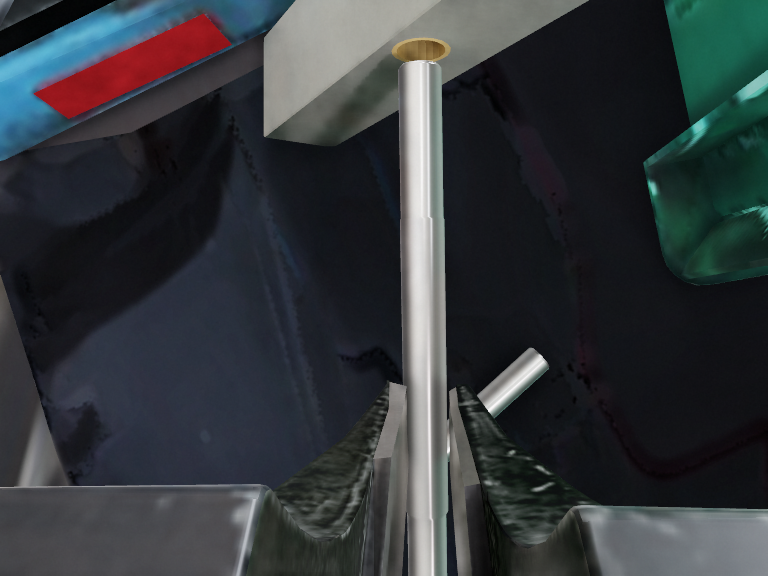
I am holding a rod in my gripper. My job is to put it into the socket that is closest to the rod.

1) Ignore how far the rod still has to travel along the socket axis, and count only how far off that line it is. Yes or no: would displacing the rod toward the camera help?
No
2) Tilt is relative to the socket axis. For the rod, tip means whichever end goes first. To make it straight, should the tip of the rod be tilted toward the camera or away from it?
The tip should be tilted 7° away from the camera.
